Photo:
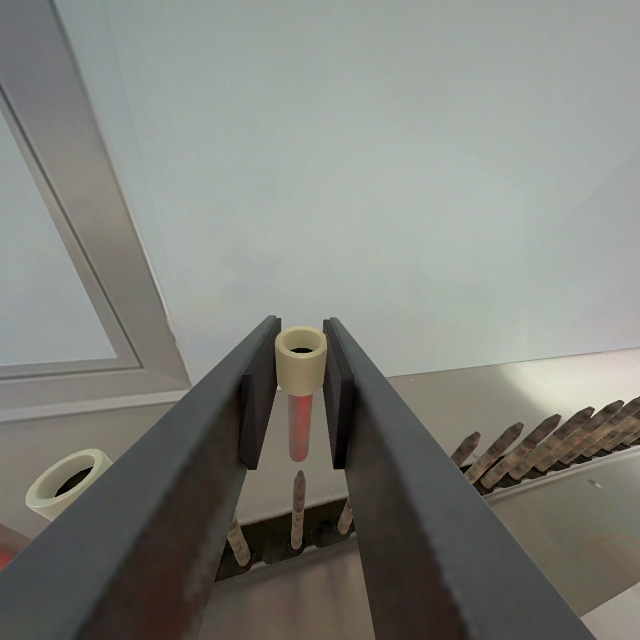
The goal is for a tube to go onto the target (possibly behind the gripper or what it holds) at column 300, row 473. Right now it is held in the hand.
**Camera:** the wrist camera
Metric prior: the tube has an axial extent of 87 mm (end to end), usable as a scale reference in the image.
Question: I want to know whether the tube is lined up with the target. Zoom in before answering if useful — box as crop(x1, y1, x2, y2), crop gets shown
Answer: crop(250, 420, 350, 520)
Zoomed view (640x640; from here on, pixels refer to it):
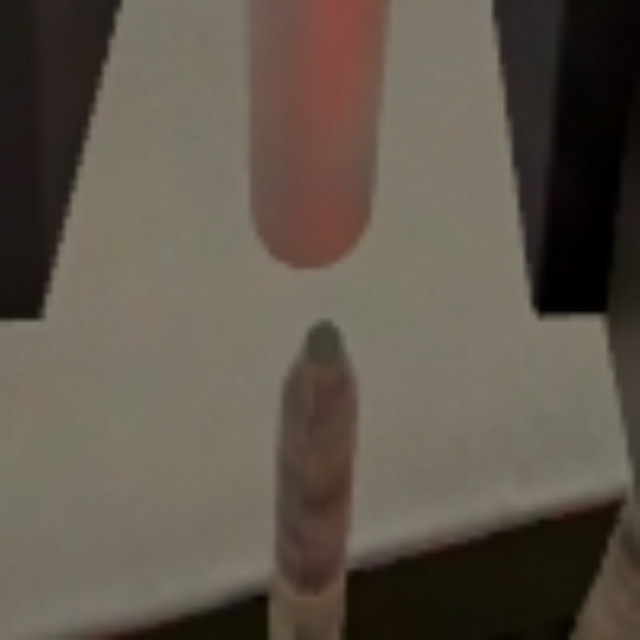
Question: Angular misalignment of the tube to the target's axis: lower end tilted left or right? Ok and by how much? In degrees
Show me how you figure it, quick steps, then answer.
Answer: Lower end at (312, 198)
30 mm back along its center line: (317, 19)
If it were straight, that would be at (320, 10)
The difference has a component of 2.5 px left
At about 11.66 px/mm, that's 2.5 / 11.66 = 0.2 mm
Its back end leans asin(0.2 / 30) = 0° that way
Answer: 0°
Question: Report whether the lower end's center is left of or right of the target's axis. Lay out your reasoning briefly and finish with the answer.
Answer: Lower end at (312, 198), target at (323, 344)
Gap along the axis ≈ 22.3 mm
Pushed straight on, it lands at (307, 311)
Its miss has a component of 18.1 px left
Scale that way ≈ 9.46 px/mm
Offset = 18.1 / 9.46 = 1.9 mm
Answer: Left
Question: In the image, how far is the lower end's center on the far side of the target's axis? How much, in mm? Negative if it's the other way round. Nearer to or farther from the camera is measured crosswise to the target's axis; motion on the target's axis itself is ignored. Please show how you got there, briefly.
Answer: Lower end at (312, 198), target at (323, 344)
Gap along the axis ≈ 22.3 mm
Pushed straight on, it lands at (307, 311)
Its miss has a component of 32.3 px away from the camera
Scale that way ≈ 11.19 px/mm
Offset = 32.3 / 11.19 = 2.9 mm
Answer: +2.9
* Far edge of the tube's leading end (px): (316, 133)
